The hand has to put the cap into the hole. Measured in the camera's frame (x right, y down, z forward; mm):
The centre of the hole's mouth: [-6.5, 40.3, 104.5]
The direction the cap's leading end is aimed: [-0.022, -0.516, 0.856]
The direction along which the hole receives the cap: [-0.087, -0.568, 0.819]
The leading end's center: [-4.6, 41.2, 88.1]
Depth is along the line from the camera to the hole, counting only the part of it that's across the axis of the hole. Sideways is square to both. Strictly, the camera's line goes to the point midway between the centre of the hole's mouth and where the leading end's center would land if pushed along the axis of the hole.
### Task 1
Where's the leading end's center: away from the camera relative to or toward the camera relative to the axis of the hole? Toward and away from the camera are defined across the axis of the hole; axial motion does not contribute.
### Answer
Toward
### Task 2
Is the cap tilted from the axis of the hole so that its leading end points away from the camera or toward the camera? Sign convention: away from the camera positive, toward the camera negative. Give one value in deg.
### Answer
4
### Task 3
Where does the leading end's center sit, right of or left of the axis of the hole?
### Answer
Right
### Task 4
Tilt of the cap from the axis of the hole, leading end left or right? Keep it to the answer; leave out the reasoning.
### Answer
Right
